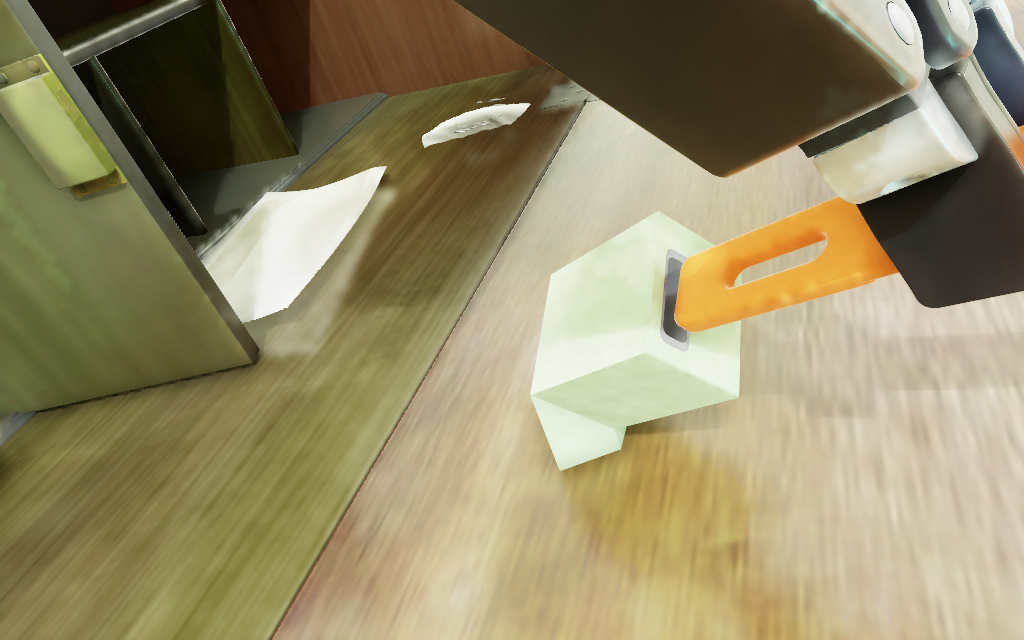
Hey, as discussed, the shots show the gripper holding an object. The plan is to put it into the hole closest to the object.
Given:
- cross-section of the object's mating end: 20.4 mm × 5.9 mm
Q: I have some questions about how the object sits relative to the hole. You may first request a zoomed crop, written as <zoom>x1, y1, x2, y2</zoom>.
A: <zoom>610, 170, 900, 460</zoom>
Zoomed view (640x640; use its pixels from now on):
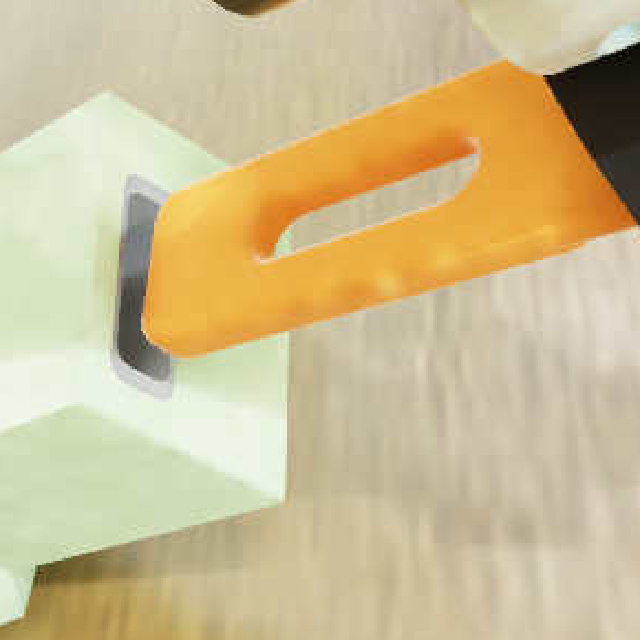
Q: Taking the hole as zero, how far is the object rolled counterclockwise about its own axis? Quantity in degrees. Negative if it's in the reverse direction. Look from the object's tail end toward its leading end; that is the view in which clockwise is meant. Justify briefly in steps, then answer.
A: Across its leading end, its midline runs from (151, 352) to (170, 211)
Matched to the hole, that would run from (152, 353) to (168, 210)
So it's rolled about 1° clockwise
=> -1
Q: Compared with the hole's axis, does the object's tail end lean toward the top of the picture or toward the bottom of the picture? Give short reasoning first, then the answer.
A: Leading end at (161, 280)
30 mm back along its center line: (394, 198)
If it were straight, that would be at (389, 180)
The difference has a component of 18.3 px toward the bottom of the picture
At about 10.36 px/mm, that's 18.3 / 10.36 = 1.8 mm
Its tail end leans asin(1.8 / 30) = 3° that way, so its leading end points toward the top of the picture
=> Down
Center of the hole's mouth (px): (149, 284)
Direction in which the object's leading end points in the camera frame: [-0.55, 0.24, 0.80]
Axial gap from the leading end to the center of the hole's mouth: 1.6 mm
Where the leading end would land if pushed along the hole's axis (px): (150, 285)
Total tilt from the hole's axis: 3°
